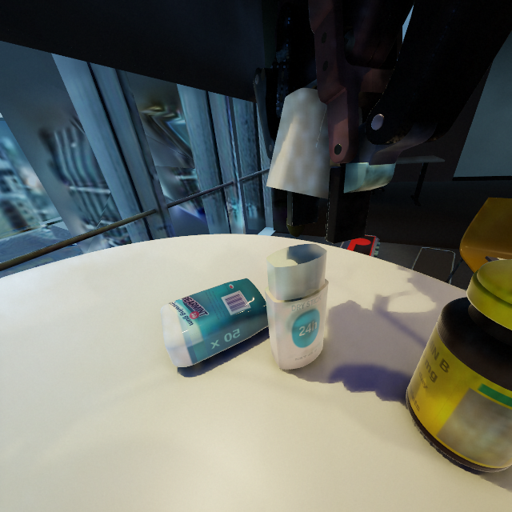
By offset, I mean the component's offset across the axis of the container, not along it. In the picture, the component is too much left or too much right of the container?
Too much right
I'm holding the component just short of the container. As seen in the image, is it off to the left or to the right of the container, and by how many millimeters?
To the right, 5.1 mm
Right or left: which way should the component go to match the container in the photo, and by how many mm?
Left, 5.1 mm
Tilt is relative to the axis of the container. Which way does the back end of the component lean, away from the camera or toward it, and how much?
Away from the camera, 12 degrees.
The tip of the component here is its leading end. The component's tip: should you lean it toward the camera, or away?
away
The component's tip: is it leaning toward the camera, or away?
toward
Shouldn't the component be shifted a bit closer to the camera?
Yes
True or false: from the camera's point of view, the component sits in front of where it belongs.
False
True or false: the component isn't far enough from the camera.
False
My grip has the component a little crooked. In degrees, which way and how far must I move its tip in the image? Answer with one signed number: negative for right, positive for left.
-15°
